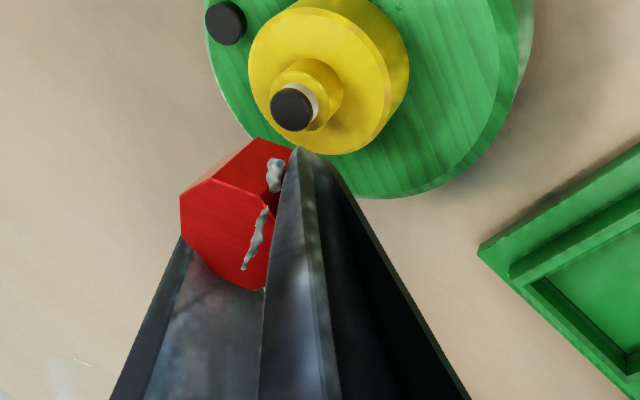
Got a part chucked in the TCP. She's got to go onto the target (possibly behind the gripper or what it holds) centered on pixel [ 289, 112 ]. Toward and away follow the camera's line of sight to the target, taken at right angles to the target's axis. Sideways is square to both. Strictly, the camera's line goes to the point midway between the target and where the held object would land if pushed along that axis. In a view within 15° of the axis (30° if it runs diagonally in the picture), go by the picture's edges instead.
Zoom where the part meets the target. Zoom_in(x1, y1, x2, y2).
zoom_in(200, 70, 420, 290)
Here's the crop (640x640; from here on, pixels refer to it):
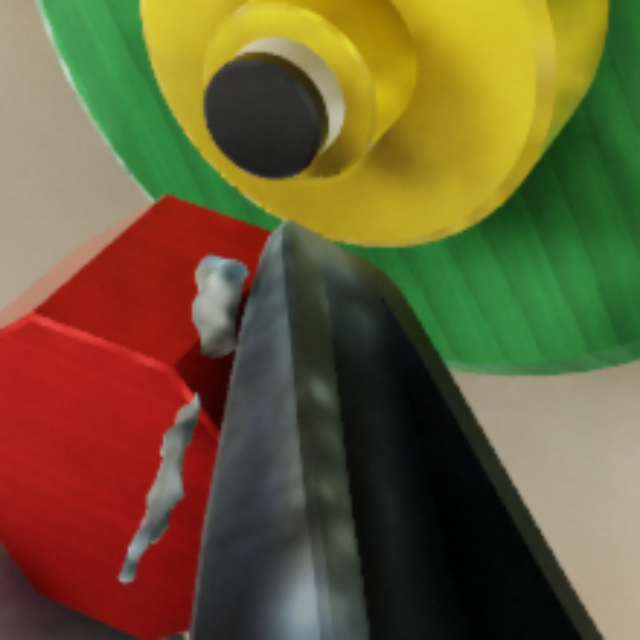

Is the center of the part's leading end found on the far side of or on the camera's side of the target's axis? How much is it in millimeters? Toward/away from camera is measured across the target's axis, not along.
7.6 mm to the far side

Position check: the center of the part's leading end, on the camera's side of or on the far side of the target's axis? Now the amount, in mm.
7.6 mm to the far side

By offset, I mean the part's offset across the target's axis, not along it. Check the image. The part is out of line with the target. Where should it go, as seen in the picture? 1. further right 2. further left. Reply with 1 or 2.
2

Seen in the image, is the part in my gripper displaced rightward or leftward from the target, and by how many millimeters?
Rightward, 8.0 mm

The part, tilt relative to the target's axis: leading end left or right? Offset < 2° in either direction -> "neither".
neither

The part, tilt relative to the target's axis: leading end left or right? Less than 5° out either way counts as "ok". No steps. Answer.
ok

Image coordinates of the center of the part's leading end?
(221, 352)

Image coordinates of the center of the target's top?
(258, 123)

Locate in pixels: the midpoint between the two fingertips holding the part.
(189, 346)

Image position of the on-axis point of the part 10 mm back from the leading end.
(137, 442)

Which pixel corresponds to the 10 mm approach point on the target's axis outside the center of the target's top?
(180, 197)

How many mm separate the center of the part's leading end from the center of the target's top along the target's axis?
8.9 mm

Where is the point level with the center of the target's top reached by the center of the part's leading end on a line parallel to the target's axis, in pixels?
(285, 280)

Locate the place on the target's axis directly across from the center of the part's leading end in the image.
(189, 188)
